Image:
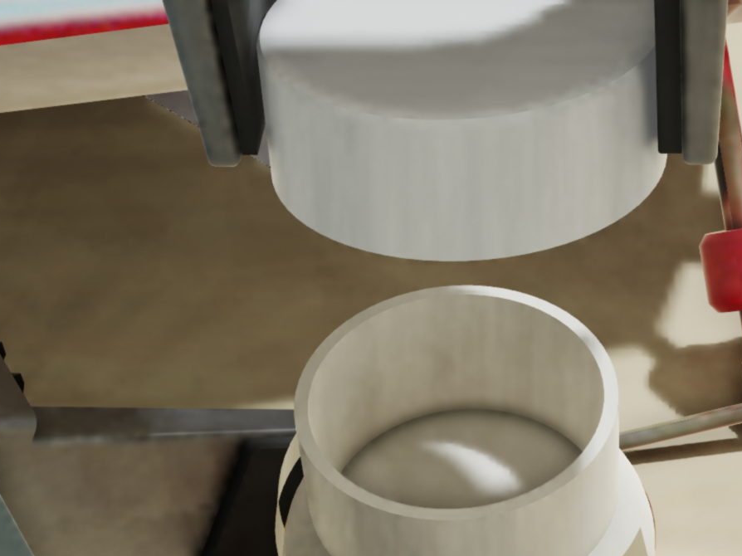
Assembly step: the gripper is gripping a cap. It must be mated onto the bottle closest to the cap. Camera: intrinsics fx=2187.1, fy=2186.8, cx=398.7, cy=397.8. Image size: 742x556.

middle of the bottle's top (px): [454, 395]
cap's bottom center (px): [468, 154]
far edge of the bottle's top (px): [445, 283]
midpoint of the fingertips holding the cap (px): [468, 88]
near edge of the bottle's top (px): [465, 520]
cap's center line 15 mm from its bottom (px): [462, 52]
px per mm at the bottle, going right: 7.0
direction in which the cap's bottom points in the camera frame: [0.07, 0.81, 0.59]
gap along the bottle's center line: 38 mm
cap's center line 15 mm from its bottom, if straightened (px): [460, 64]
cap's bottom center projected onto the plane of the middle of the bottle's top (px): [485, 355]
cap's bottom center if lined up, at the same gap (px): [434, 194]
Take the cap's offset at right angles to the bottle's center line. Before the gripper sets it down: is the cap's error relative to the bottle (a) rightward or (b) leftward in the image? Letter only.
a
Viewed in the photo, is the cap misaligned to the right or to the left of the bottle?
Right
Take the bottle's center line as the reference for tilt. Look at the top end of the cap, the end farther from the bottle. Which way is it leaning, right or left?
Right
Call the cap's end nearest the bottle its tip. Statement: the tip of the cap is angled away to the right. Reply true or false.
false
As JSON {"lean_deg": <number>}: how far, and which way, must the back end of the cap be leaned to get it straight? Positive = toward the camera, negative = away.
{"lean_deg": 10}
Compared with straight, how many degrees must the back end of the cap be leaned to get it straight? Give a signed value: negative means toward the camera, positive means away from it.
-10°
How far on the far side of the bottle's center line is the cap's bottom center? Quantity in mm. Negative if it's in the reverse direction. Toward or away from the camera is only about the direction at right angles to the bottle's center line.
+7
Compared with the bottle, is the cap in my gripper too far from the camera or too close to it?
It's too far from the camera.
